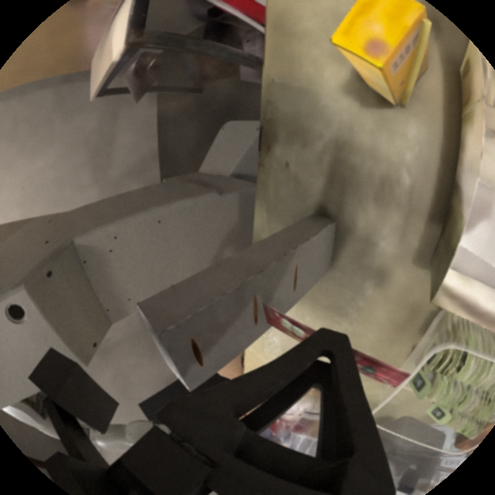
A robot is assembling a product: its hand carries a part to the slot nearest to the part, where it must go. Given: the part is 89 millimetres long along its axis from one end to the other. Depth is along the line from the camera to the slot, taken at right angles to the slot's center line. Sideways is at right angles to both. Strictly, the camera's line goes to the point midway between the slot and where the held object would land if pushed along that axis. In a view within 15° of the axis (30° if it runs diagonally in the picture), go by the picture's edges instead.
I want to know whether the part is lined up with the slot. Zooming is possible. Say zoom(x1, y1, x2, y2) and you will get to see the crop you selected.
zoom(240, 250, 420, 430)
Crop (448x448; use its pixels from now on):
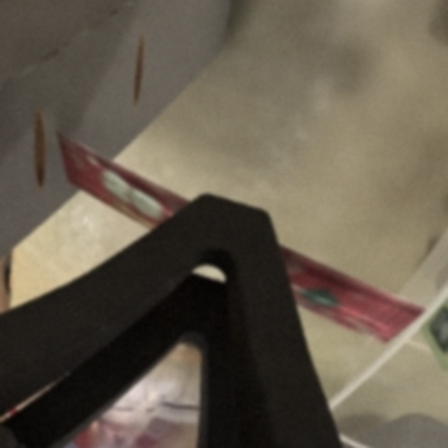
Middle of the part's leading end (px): [61, 158]
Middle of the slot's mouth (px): [40, 152]
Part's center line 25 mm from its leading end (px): [149, 207]
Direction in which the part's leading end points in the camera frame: [-0.74, -0.29, 0.61]
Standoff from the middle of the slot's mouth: 6 mm
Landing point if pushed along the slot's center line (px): [43, 147]
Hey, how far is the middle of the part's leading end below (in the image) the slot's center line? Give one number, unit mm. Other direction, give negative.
-2
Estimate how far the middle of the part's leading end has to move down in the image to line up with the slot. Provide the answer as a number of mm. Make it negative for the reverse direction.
2
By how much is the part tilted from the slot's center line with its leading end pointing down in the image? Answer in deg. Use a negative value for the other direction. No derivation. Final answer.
-0.1
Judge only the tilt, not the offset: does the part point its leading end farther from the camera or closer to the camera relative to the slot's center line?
Closer
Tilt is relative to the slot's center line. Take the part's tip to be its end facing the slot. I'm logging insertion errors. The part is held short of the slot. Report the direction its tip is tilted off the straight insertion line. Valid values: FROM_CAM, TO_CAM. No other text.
TO_CAM
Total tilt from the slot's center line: 1.9°
